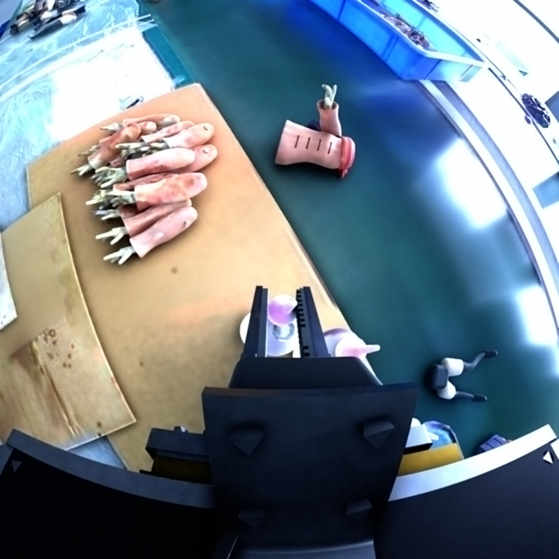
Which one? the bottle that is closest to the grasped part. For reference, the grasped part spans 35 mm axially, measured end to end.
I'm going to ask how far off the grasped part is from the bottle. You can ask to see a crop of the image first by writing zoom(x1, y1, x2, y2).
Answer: zoom(220, 270, 320, 370)
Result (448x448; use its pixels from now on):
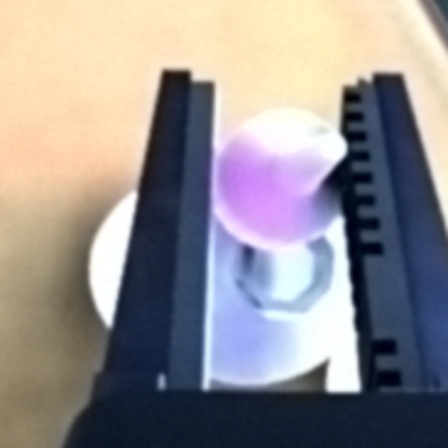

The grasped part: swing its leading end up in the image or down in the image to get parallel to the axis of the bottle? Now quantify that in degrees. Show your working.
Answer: Leading end at (272, 185)
30 mm back along its center line: (318, 152)
If it were straight, that would be at (322, 156)
The difference has a component of 4.0 px up in the image
At about 9.53 px/mm, that's 4.0 / 9.53 = 0.4 mm
Its back end leans asin(0.4 / 30) = 1° that way, so its leading end points down in the image
Answer: 1 degree up

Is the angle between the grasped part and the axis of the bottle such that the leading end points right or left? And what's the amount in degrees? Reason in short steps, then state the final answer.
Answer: Leading end at (272, 185)
30 mm back along its center line: (318, 152)
If it were straight, that would be at (322, 156)
The difference has a component of 3.6 px left
At about 9.41 px/mm, that's 3.6 / 9.41 = 0.4 mm
Its back end leans asin(0.4 / 30) = 1° that way, so its leading end points right
Answer: 1 degree right

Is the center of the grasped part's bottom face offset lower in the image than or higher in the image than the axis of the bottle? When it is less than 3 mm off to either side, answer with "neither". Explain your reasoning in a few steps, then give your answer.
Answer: Leading end at (272, 185), bottle at (288, 264)
Gap along the axis ≈ 0.2 mm
Pushed straight on, it lands at (272, 185)
Its miss has a component of 78.3 px up in the image
Scale that way ≈ 7.82 px/mm
Offset = 78.3 / 7.82 = 10.0 mm
Answer: higher
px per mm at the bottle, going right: 7.8
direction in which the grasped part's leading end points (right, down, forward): [-0.16, 0.23, 0.96]
